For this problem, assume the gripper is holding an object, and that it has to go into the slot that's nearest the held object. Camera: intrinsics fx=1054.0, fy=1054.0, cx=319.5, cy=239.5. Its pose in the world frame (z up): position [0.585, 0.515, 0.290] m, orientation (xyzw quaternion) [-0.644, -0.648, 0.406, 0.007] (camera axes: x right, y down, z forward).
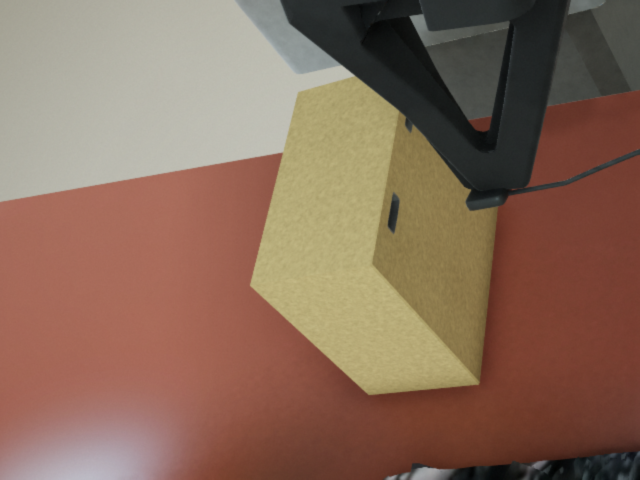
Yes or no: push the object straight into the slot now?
No. Swing the object's back end 3 degrees farther from the camera, pivoting on its leading end. Roll it 22 degrees counterclockwise, as seen from its back end. Then guide it straight in.
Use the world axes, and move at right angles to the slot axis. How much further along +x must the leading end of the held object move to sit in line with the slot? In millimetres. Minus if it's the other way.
0.2
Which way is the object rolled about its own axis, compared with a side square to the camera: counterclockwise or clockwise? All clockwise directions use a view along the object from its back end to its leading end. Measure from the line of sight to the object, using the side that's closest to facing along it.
counterclockwise
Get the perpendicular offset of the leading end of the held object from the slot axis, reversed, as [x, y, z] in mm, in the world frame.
[0.2, 0.0, -0.1]
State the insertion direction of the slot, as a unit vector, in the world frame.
[0.00, -1.00, 0.00]
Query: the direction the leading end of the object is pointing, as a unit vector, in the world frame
[-0.04, -1.00, -0.04]
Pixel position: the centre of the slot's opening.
(393, 213)
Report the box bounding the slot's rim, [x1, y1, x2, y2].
[387, 192, 399, 233]
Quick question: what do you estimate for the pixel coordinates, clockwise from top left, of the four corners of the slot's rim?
(393, 192), (399, 200), (394, 233), (387, 225)
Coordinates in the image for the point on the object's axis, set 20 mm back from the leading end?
(539, 183)
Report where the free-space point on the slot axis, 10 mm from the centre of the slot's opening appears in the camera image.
(425, 206)
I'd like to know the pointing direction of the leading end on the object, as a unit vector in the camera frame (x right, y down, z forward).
[-0.81, 0.15, 0.57]
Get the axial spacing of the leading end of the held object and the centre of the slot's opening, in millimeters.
23.9
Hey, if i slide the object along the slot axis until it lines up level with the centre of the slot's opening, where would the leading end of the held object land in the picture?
(393, 212)
